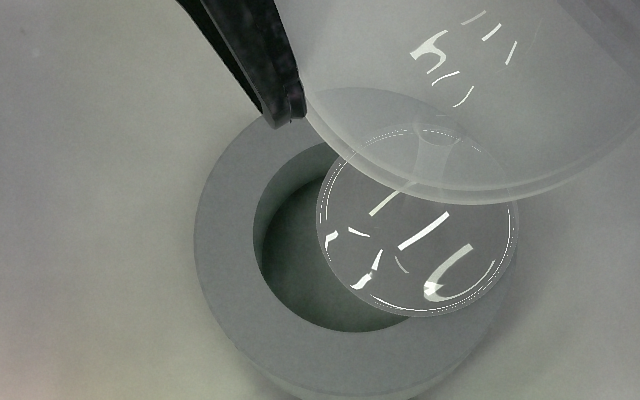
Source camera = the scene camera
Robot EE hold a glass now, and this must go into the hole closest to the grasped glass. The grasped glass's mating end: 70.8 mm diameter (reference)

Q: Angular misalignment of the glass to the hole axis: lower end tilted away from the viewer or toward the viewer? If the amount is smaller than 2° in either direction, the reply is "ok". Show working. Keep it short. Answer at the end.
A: If it were straight, the glass would be seen about 19° from end-on
It's seen about 19° from end-on
Its rear end leans 19 - 19 = 0°
So: ok
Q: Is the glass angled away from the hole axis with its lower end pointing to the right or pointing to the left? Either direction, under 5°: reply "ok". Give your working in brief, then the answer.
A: Lower end at (416, 219)
50 mm back along its center line: (429, 166)
If it were straight, that would be at (430, 165)
The difference has a component of 1.1 px to the left
At about 3.42 px/mm, that's 1.1 / 3.42 = 0.3 mm
Its rear end leans asin(0.3 / 50) = 0° that way
So: ok
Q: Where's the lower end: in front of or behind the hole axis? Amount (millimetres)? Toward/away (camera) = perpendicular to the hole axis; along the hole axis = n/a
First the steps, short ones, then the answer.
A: Lower end at (416, 219), hole at (354, 230)
Gap along the axis ≈ 0.5 mm
Pushed straight in, it lands at (416, 219)
Its miss has a component of 20.4 px away from the viewer
Scale that way ≈ 2.69 px/mm
Offset = 20.4 / 2.69 = 7.6 mm
So: Behind, 7.6 mm
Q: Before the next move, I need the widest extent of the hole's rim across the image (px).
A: 204 px
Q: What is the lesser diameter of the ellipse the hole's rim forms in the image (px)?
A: 193 px
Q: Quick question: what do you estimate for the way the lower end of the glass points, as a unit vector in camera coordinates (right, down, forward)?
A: [0.04, 0.33, 0.94]
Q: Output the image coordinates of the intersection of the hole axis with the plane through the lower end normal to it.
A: (354, 230)
